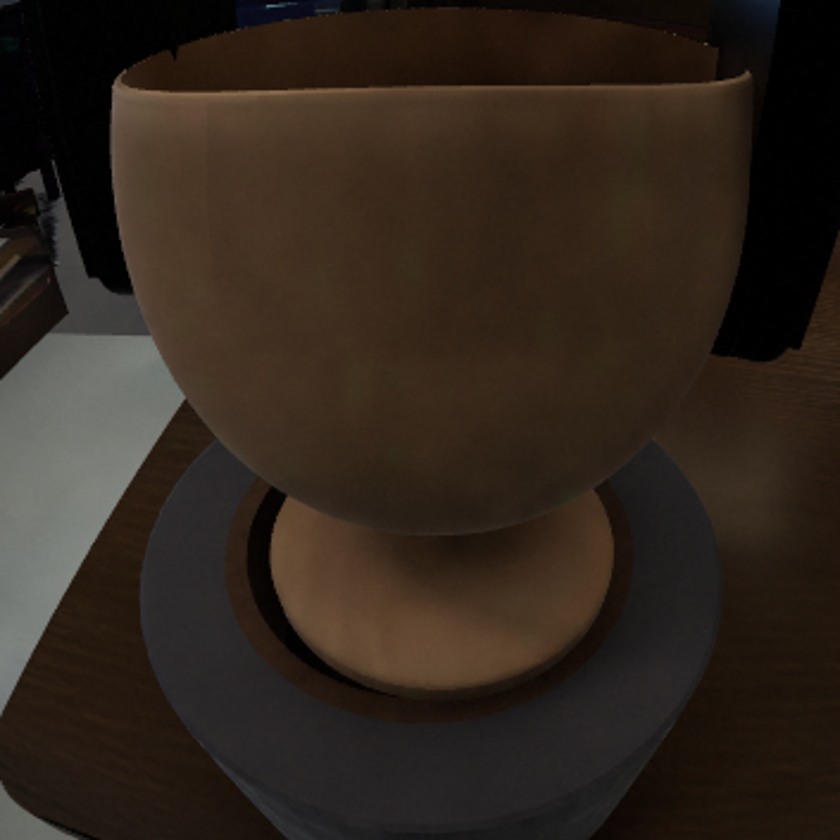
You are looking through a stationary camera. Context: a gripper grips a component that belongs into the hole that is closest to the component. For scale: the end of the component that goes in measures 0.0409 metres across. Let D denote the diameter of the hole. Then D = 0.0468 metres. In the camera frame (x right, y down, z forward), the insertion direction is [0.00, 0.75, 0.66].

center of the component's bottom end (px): (441, 551)
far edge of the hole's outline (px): (423, 413)
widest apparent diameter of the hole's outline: 365 px
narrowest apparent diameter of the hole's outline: 283 px
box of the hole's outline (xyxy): [246, 413, 610, 698]
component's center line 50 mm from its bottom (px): (434, 129)
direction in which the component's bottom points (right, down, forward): [0.00, 0.75, 0.66]
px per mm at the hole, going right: 7.9
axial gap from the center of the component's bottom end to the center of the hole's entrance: 0.9 mm
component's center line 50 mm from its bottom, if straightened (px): (430, 128)
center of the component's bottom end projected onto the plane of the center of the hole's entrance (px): (442, 555)

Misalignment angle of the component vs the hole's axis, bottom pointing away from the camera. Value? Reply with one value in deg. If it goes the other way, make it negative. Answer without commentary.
0

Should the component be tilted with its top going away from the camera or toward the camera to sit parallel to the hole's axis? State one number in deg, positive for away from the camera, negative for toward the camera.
0

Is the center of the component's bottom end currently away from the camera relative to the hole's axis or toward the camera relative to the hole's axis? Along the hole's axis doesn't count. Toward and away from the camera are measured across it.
toward
